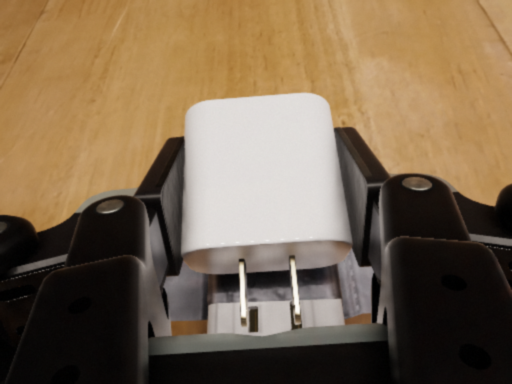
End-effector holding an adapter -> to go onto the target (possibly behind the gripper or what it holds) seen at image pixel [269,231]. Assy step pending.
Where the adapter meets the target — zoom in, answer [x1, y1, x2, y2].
[90, 40, 400, 350]
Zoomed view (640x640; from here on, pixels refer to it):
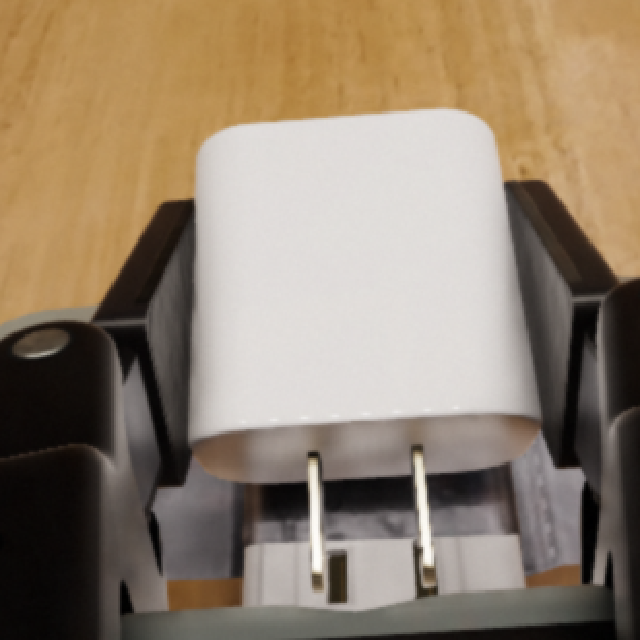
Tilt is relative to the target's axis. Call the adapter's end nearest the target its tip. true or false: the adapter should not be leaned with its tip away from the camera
true
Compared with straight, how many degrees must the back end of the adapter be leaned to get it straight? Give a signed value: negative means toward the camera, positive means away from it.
+10.0°
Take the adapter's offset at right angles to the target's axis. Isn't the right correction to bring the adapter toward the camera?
Yes
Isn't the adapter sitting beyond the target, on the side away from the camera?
Yes
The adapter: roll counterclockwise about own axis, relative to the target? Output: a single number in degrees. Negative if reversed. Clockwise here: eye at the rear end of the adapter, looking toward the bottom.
1.4
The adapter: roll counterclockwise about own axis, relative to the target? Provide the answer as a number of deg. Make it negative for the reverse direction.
1.4
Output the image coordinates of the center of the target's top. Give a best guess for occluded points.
(369, 396)
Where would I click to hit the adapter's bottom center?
(359, 342)
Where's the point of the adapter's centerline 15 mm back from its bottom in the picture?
(355, 299)
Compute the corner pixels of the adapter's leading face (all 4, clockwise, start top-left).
(247, 232), (455, 217), (489, 471), (247, 486)
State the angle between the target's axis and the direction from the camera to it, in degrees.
28.6 deg
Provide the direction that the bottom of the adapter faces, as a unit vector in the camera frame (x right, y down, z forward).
[0.05, 0.42, 0.91]
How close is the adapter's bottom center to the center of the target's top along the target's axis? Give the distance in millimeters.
12 mm
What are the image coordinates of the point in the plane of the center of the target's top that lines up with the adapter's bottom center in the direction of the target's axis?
(367, 380)
